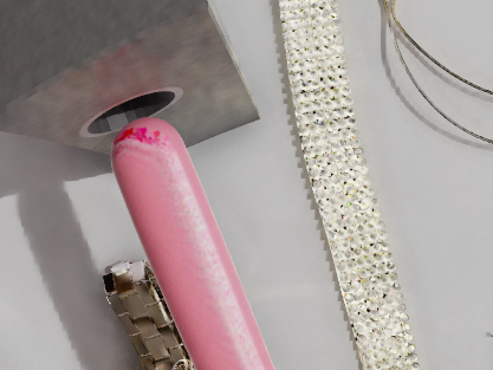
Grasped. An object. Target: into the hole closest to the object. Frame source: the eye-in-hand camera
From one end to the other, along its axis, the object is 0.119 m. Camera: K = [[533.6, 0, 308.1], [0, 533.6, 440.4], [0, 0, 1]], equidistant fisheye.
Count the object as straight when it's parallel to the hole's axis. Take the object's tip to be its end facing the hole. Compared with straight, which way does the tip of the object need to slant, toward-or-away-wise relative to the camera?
Toward the camera
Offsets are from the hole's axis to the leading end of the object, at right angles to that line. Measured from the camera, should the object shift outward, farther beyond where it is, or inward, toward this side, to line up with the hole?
Inward
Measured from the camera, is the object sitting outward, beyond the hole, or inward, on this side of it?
Outward
